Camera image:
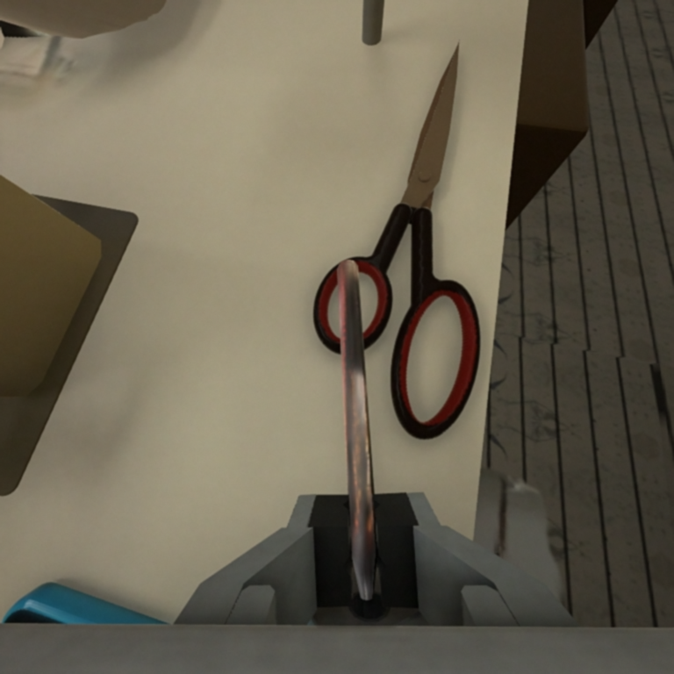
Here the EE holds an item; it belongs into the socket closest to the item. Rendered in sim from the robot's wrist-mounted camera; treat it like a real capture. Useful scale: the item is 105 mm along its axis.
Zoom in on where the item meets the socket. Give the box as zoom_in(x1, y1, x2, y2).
zoom_in(290, 480, 460, 650)
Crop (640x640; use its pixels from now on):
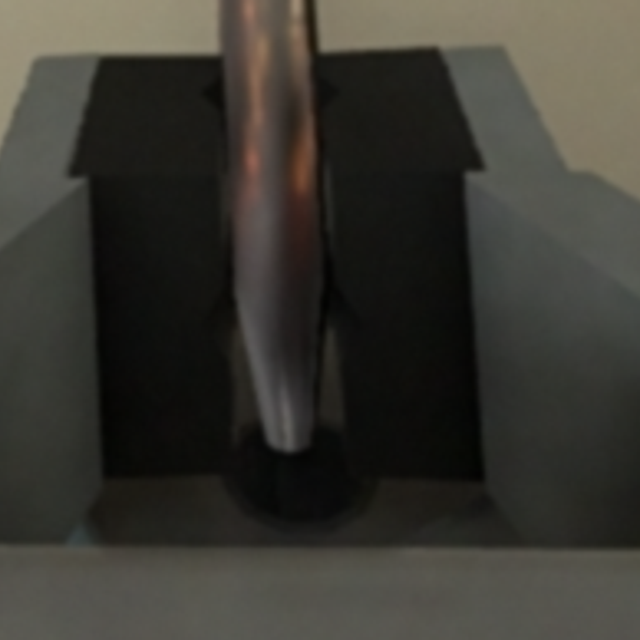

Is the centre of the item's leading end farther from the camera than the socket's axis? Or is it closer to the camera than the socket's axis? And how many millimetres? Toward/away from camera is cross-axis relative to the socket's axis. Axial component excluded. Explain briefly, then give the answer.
Leading end at [291, 437], socket at [297, 468]
Gap along the axis ≈ 1.5 mm
Pushed straight in, it lands at [292, 464]
Its miss has a component of 4.2 px farther from the camera
Scale that way ≈ 10.74 px/mm
Offset = 4.2 / 10.74 = 0.4 mm
=> 0.4 mm farther

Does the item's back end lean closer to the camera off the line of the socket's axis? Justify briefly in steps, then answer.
Leading end at [291, 437]
20 mm back along its center line: [270, 105]
If it were straight, that would be at [271, 115]
The difference has a component of 13.2 px farther from the camera
At about 5.24 px/mm, that's 13.2 / 5.24 = 2.5 mm
Its back end leans asin(2.5 / 20) = 7° that way, so its leading end points closer to the camera
=> No

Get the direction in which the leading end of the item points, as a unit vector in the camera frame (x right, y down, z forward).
[0.04, 0.93, -0.36]

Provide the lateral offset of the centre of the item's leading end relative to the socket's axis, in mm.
0.5
